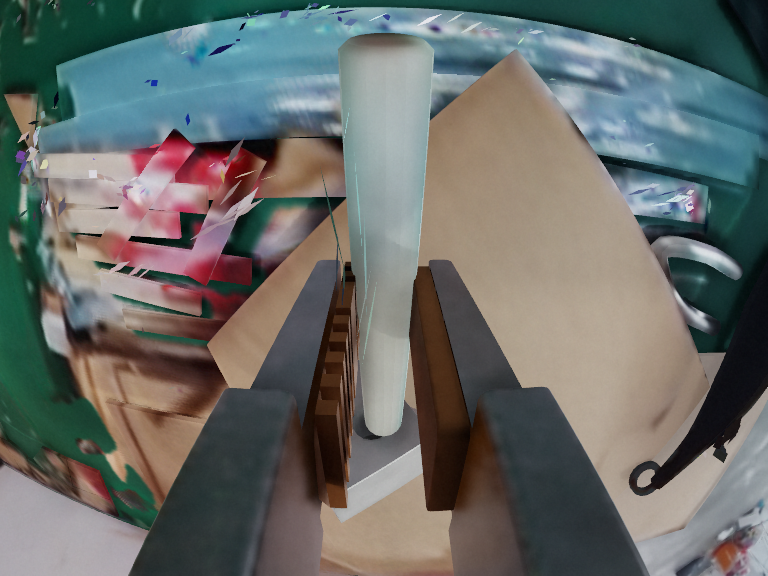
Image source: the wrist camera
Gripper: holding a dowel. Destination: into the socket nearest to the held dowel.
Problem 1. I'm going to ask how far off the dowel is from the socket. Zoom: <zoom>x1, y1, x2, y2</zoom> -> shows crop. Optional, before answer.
<zoom>330, 340, 450, 460</zoom>
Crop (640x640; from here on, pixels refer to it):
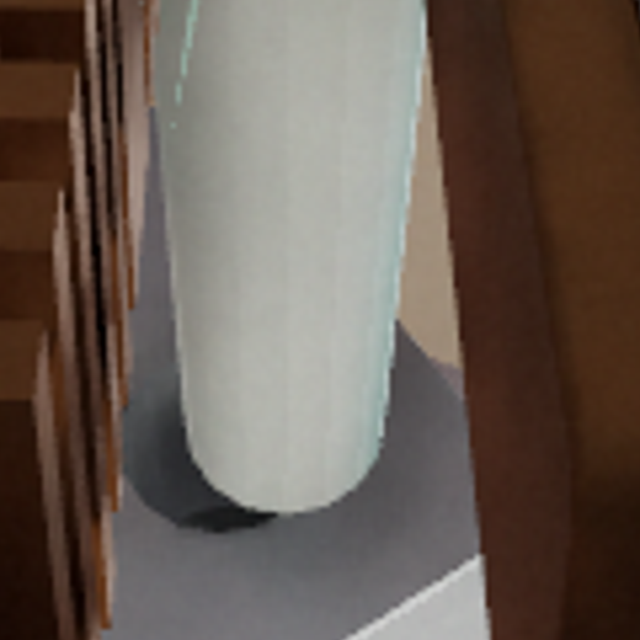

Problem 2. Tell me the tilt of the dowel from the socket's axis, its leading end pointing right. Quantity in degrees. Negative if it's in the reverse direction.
0

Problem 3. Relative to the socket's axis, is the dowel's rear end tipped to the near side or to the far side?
Near side

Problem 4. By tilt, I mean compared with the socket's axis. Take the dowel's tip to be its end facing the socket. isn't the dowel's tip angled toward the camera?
no

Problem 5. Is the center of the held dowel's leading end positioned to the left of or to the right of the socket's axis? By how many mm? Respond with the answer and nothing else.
4 mm right

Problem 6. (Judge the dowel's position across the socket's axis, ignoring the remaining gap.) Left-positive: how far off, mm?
-4 mm
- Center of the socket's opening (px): [220, 440]
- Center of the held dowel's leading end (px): [284, 429]
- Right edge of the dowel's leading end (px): [383, 425]
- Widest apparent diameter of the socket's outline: 204 px
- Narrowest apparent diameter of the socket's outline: 178 px
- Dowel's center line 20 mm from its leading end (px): [286, 262]
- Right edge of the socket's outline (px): [323, 436]
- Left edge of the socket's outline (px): [117, 443]
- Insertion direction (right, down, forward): [0.00, 0.71, 0.71]
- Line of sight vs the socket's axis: 26°
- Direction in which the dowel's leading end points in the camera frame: [0.00, 0.67, 0.74]
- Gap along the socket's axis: 2 mm
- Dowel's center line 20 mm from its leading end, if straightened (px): [283, 242]
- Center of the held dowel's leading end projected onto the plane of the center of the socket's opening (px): [284, 447]
